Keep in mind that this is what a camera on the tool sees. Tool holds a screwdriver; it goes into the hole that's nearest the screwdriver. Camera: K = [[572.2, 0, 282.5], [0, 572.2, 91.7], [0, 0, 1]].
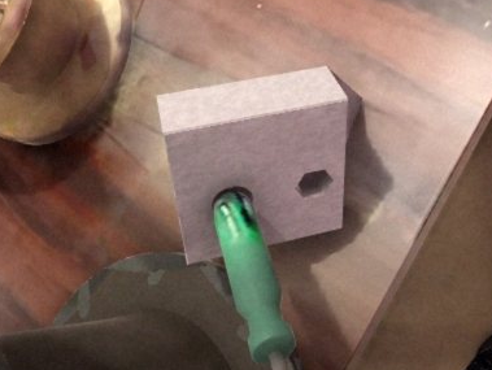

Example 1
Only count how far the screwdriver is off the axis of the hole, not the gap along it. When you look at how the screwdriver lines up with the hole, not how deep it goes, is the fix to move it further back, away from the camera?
Yes
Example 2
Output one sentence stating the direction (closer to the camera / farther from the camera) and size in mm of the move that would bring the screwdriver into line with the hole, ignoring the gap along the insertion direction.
Move it 3.0 mm farther from the camera.
